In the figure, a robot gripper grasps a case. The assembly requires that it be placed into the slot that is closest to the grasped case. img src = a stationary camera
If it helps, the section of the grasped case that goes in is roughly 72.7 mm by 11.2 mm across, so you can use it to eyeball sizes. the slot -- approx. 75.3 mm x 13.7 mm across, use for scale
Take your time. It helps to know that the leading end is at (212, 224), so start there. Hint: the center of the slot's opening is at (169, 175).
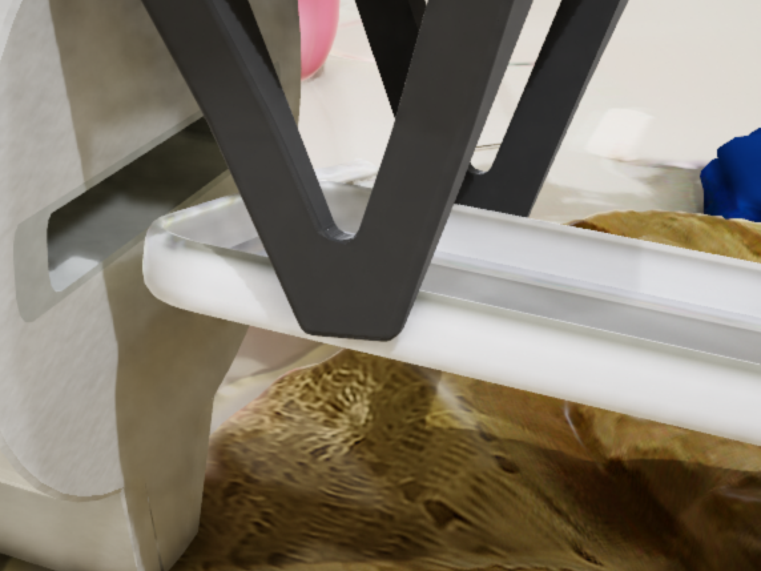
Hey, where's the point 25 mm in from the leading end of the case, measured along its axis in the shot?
(344, 252)
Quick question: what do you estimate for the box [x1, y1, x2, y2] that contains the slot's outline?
[45, 78, 262, 299]
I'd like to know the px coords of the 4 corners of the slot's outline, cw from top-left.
(45, 217), (262, 78), (261, 144), (50, 299)
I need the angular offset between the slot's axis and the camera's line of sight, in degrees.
63
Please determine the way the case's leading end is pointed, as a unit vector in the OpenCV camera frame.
[-0.93, -0.20, 0.31]
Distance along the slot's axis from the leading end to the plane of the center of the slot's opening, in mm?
6.9 mm
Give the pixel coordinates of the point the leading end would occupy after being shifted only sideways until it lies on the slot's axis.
(204, 182)
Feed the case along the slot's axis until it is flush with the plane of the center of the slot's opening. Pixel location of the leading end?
(178, 217)
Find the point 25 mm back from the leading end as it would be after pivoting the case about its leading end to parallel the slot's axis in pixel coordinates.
(343, 252)
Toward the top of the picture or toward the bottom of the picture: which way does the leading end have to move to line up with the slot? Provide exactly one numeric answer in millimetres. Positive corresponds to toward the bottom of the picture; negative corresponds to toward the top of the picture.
-6.9
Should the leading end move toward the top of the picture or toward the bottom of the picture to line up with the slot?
up
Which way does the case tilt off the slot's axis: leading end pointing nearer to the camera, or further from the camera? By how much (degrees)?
1° nearer
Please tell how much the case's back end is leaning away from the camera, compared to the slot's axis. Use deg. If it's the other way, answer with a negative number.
1
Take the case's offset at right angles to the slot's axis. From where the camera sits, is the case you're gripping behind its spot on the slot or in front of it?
Behind
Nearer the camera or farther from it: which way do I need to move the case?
Nearer the camera.
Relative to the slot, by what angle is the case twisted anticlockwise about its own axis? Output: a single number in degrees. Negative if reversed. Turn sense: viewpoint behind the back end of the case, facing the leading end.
-13
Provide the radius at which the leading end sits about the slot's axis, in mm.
9.7
